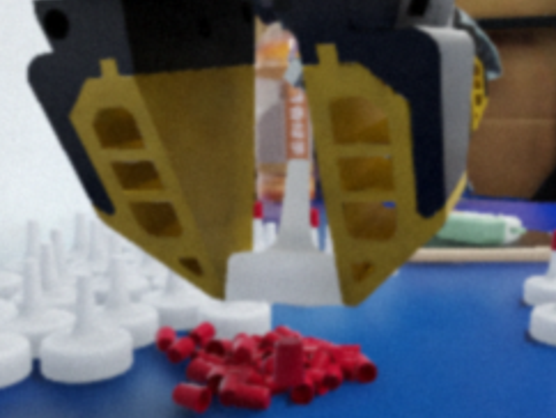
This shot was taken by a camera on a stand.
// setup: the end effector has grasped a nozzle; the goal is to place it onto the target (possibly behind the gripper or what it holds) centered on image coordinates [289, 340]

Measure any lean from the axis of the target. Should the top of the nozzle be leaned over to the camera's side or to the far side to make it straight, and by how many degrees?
To the camera's side, 15.0 degrees.

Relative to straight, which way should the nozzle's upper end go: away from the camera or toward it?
Its upper end should go toward the camera.

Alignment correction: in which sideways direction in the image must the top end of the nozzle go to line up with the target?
Left

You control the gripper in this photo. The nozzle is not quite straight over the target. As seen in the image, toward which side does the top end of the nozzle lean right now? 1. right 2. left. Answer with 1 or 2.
1

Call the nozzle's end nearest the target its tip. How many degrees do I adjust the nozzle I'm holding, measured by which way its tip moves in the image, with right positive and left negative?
2.1°
